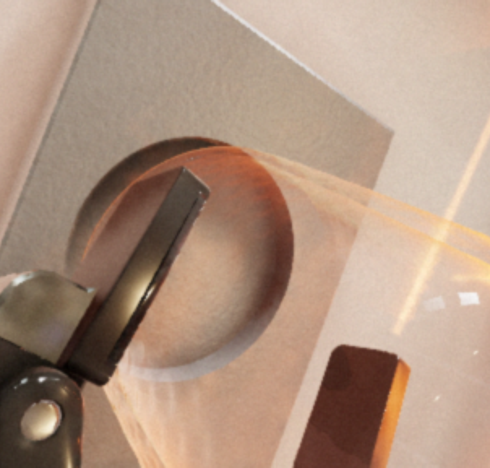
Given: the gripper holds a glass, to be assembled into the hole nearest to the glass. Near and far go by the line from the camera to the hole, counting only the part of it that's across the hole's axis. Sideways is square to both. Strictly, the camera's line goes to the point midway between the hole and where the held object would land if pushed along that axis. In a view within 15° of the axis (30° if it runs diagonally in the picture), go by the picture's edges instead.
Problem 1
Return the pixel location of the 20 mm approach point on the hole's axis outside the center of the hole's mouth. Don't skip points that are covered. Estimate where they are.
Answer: (225, 279)
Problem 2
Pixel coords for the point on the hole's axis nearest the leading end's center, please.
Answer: (225, 279)
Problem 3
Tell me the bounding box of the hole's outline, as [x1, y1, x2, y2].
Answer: [64, 137, 293, 381]
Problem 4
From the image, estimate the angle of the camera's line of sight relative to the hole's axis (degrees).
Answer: 29°
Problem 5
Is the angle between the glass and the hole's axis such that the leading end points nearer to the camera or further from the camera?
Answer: further
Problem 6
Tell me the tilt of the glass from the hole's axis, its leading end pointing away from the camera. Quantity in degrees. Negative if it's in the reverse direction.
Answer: 2
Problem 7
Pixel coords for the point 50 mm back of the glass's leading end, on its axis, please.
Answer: (327, 379)
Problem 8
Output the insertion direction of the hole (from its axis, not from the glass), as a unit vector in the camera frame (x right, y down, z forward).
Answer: [-0.51, -0.17, 0.84]
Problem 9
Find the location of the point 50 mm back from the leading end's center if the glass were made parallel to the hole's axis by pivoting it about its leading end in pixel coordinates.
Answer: (347, 355)
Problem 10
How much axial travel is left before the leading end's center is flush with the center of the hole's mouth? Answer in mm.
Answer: 20.2 mm
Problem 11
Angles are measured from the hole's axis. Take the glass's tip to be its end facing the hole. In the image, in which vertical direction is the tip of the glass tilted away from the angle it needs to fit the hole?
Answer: Up
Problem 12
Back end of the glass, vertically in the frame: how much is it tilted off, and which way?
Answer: 6°, down
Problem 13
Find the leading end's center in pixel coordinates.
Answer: (220, 285)
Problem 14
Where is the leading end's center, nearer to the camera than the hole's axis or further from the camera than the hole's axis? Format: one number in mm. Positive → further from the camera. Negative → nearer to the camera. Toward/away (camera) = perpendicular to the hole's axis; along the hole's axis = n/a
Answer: -0.5
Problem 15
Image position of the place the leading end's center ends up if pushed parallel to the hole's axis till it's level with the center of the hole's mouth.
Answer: (190, 268)
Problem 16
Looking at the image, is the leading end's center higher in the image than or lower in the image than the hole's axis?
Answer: lower
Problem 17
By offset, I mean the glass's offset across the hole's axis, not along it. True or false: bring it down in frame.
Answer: False
